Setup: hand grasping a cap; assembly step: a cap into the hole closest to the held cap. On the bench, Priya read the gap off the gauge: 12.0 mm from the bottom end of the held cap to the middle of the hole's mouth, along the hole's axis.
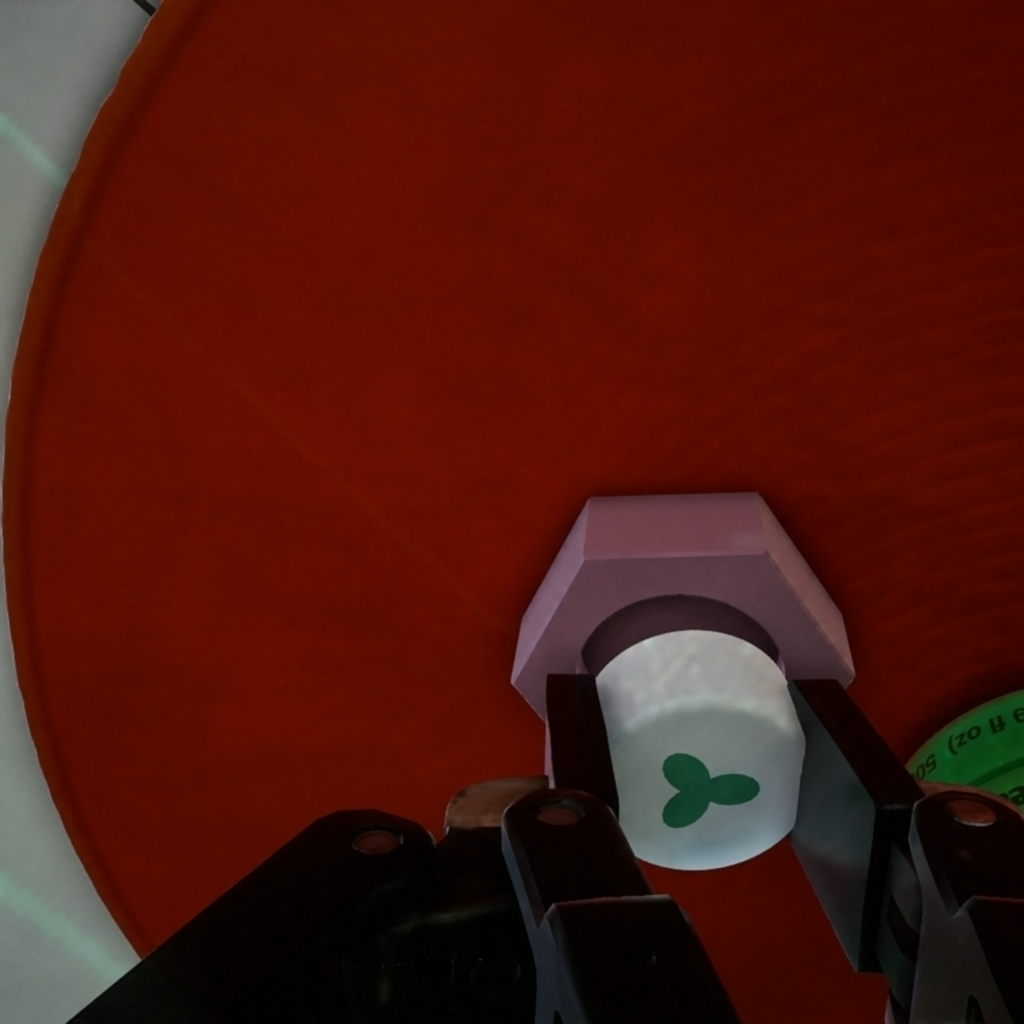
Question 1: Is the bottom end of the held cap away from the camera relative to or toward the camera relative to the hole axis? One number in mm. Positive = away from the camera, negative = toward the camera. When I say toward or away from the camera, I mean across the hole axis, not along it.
-3.1
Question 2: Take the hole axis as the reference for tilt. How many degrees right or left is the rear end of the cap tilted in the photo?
7.3° right.
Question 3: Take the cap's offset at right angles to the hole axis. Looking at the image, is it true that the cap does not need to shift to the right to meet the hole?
Yes
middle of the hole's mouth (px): [679, 681]
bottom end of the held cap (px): [685, 714]
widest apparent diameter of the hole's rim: 209 px
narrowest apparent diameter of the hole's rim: 166 px
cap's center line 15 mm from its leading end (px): [701, 783]
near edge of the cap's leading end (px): [684, 626]
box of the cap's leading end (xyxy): [580, 626, 791, 795]
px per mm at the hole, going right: 6.5
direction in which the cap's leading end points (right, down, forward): [-0.01, -0.47, 0.88]
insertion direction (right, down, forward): [0.11, -0.49, 0.87]
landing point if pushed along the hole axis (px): [684, 665]
